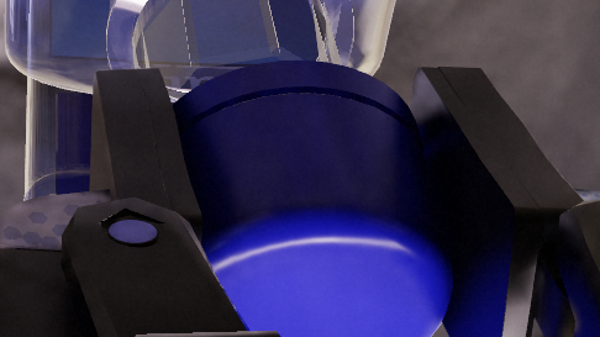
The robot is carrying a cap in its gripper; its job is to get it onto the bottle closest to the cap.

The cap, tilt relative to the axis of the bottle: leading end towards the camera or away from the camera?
Towards
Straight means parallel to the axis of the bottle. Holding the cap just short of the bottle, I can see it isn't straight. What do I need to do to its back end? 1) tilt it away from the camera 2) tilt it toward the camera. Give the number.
2
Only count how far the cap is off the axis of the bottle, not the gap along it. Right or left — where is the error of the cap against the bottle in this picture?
Right
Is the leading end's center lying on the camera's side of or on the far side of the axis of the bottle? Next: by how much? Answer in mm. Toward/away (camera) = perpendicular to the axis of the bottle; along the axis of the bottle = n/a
0.0 mm
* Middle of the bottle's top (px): (247, 137)
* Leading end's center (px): (279, 159)
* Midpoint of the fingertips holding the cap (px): (276, 156)
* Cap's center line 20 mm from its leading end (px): (305, 301)
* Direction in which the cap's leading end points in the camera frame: [-0.01, -0.68, 0.73]
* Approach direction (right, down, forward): [0.02, -0.54, 0.84]
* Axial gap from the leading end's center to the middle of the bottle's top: 5.2 mm
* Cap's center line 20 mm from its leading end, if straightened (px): (304, 277)
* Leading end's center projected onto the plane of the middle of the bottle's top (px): (273, 132)
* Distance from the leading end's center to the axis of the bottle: 3.1 mm
